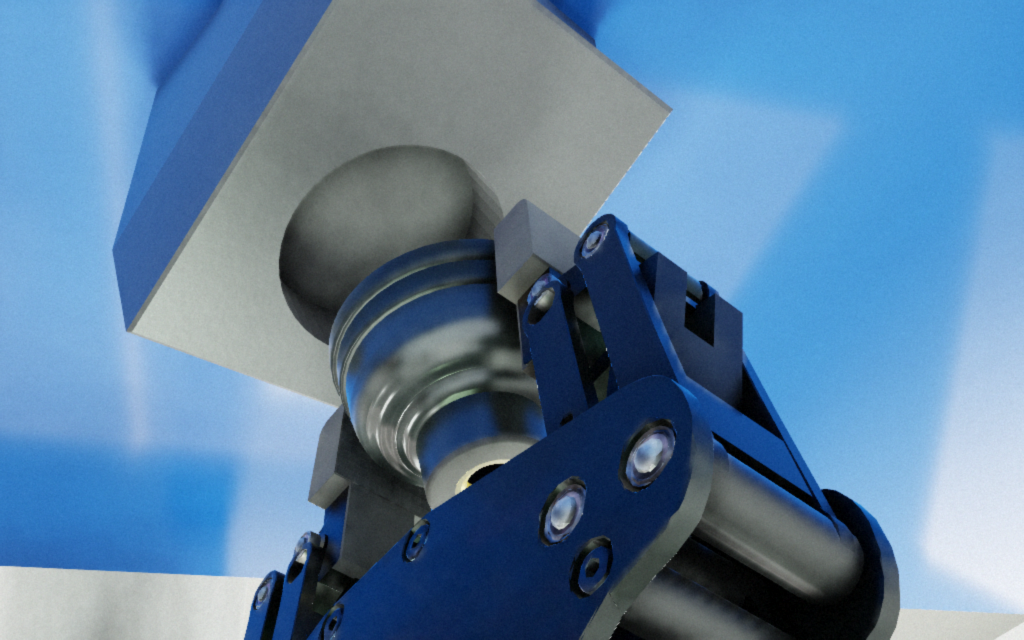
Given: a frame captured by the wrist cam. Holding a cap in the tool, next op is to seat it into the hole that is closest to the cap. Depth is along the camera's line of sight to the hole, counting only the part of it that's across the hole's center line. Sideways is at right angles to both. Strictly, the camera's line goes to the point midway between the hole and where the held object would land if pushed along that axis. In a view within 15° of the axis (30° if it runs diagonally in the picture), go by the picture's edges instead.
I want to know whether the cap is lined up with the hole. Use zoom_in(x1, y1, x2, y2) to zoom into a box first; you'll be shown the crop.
zoom_in(140, 30, 730, 620)
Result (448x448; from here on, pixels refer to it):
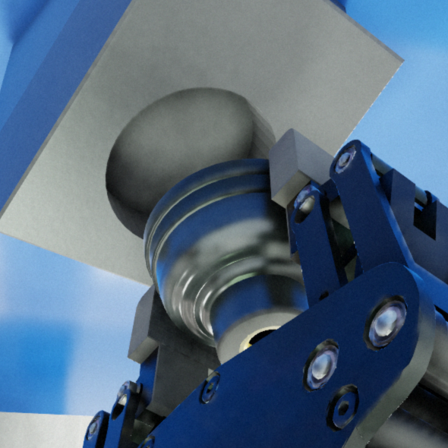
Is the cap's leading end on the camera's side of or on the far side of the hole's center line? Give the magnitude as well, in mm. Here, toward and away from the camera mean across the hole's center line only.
camera's side, 0.6 mm
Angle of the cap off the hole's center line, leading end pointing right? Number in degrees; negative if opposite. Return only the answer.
13
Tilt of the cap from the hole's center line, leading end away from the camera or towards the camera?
towards
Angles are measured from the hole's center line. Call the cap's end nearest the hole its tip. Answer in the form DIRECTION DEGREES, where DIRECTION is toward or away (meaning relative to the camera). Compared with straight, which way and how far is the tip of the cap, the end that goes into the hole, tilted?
toward 2
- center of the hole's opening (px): [195, 171]
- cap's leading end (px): [240, 234]
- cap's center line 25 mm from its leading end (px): [263, 321]
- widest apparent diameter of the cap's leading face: 193 px
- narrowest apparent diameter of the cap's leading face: 140 px
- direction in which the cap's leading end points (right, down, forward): [-0.22, -0.65, 0.73]
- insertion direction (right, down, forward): [-0.40, -0.51, 0.77]
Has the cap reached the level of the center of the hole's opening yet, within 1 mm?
no
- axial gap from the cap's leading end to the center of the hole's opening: 31.2 mm
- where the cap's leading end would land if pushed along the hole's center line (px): [196, 169]
